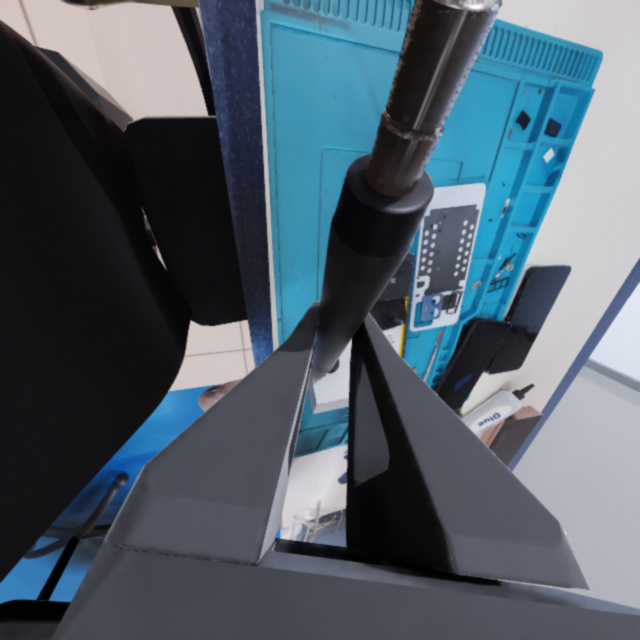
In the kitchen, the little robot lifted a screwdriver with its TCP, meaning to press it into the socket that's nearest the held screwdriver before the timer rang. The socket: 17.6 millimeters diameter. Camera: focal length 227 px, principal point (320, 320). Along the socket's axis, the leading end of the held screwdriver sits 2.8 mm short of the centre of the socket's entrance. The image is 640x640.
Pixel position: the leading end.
(323, 362)
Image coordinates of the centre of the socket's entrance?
(328, 362)
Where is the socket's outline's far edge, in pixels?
(331, 352)
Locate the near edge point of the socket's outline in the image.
(325, 372)
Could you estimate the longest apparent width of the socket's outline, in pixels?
23
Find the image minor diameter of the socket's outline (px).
21
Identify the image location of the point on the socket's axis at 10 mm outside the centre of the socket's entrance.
(329, 357)
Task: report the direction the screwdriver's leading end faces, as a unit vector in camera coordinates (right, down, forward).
[-0.06, 0.38, 0.92]
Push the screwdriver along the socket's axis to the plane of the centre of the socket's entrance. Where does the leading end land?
(322, 363)
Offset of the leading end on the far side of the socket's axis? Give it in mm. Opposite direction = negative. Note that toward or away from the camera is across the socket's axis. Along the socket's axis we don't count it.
-2
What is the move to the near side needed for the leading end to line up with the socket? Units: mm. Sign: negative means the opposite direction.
-2
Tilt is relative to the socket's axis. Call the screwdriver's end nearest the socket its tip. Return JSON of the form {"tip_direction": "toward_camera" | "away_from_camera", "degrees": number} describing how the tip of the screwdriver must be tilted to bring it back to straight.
{"tip_direction": "toward_camera", "degrees": 7.6}
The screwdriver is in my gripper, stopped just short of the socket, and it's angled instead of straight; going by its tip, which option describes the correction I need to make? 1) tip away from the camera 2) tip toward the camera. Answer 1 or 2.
2
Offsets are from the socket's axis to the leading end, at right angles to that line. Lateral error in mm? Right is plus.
-4 mm
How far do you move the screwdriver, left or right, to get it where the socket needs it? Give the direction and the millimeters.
4 mm right
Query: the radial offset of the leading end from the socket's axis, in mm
4
